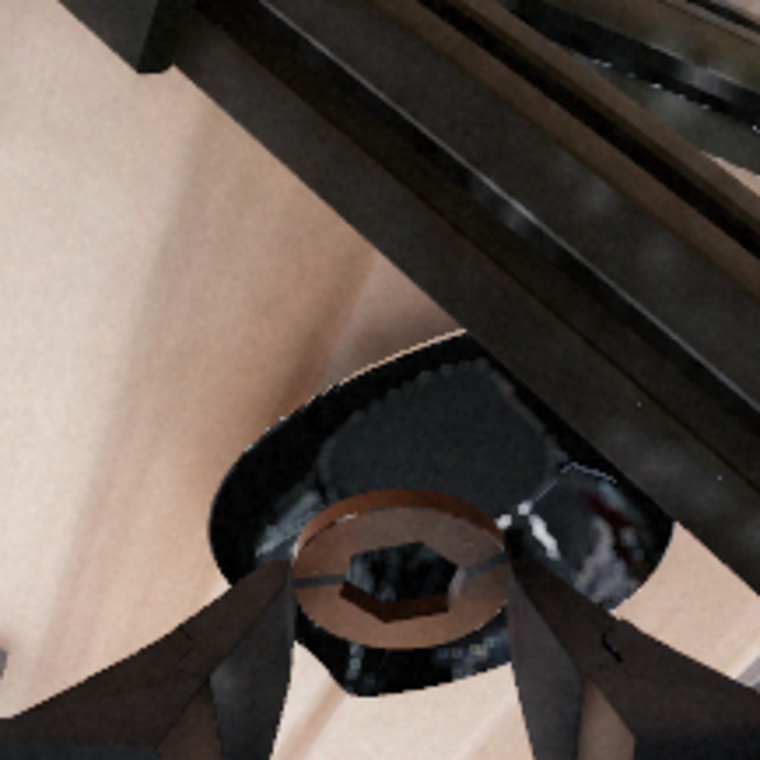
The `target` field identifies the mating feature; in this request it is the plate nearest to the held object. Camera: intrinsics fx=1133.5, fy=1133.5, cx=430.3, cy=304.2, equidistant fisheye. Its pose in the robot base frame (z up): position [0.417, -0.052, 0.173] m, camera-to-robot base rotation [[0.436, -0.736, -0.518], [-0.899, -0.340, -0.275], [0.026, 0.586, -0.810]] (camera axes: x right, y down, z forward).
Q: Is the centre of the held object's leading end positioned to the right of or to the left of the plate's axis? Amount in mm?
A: Left, 7.5 mm
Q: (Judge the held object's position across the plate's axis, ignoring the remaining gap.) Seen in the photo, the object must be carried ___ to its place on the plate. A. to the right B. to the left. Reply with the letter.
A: A
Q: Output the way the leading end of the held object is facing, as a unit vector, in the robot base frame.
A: [0.00, 0.01, -1.00]
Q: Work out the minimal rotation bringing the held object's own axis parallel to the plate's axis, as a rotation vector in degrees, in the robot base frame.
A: [0, 0, 0]
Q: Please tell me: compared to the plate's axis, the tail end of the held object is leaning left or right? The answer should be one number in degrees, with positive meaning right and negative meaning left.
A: 0
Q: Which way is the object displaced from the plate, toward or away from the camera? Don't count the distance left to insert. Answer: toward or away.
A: toward
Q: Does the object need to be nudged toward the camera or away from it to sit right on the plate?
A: Away from it
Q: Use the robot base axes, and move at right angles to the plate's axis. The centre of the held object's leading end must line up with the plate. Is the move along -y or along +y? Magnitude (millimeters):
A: -y, 15.4 mm
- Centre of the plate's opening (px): (442, 540)
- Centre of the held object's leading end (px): (401, 563)
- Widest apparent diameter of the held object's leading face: 218 px
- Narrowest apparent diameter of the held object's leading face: 142 px
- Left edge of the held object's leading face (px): (292, 565)
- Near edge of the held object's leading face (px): (398, 486)
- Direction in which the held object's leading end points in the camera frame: [-0.03, -0.59, 0.81]
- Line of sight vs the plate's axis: 48°
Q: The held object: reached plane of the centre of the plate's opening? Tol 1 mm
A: No
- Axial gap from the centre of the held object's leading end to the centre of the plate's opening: 22.5 mm
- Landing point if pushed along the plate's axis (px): (400, 470)
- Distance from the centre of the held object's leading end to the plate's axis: 20.7 mm
